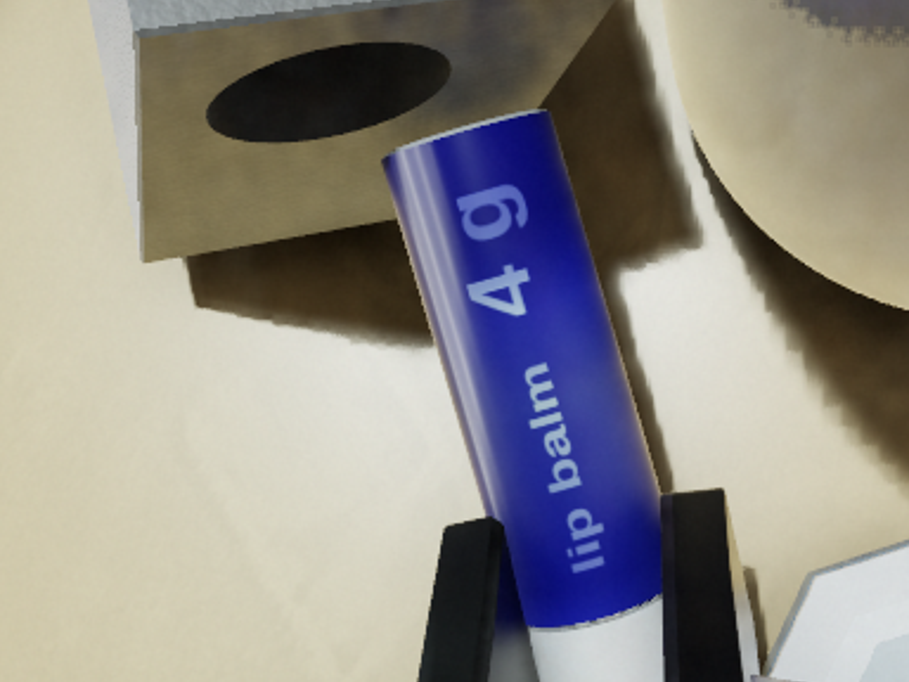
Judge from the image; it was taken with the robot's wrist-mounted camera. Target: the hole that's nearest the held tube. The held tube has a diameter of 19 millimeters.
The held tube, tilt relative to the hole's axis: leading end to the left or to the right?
left
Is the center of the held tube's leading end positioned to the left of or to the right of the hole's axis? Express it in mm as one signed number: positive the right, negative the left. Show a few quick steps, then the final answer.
Leading end at (464, 131), hole at (331, 96)
Gap along the axis ≈ 3.9 mm
Pushed straight in, it lands at (455, 98)
Its miss has a component of 120.2 px to the right
Scale that way ≈ 9.59 px/mm
Offset = 120.2 / 9.59 = 12.5 mm
So: 12.5
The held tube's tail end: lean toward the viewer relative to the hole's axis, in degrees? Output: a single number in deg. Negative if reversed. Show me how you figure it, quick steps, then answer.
If it were straight, the held tube would be seen about 72° from end-on
It's seen about 86° from end-on
Its tail end leans 86 - 72 = 14° away from the viewer, so its leading end points toward the viewer
So: -14
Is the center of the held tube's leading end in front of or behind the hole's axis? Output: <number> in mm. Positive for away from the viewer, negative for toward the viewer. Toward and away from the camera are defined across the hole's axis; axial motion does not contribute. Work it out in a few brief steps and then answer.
Leading end at (464, 131), hole at (331, 96)
Gap along the axis ≈ 3.9 mm
Pushed straight in, it lands at (455, 98)
Its miss has a component of 31.4 px away from the viewer
Scale that way ≈ 3.27 px/mm
Offset = 31.4 / 3.27 = 9.6 mm
So: 9.6
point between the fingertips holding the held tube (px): (598, 572)
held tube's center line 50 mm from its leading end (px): (593, 573)
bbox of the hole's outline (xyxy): [206, 41, 451, 142]
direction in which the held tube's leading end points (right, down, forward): [-0.28, -0.96, -0.03]
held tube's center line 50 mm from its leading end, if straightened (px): (586, 595)
